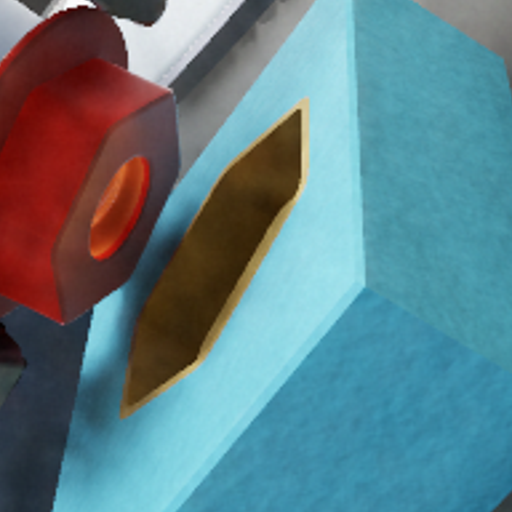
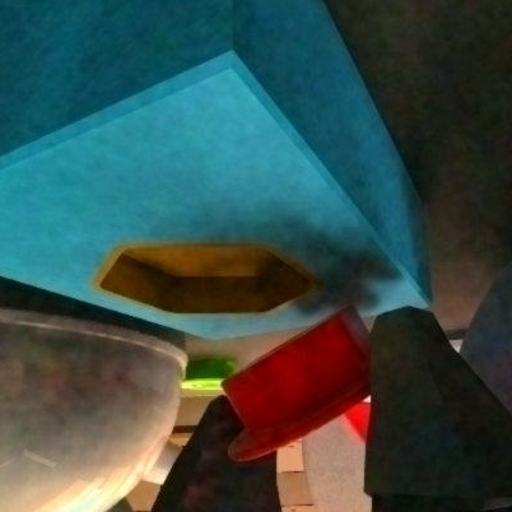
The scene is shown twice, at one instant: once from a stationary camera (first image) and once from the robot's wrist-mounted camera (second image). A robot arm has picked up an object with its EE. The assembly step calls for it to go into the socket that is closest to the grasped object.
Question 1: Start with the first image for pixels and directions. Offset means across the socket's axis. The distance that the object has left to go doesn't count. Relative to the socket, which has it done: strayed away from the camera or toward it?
away
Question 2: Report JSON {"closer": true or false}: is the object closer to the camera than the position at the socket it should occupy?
{"closer": false}
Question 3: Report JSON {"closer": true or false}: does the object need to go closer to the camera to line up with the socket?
{"closer": true}
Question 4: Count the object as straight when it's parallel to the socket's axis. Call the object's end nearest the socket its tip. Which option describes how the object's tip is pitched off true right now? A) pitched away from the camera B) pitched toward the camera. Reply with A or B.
B
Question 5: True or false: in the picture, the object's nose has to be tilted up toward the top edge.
False
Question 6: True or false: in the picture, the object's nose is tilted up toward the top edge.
True
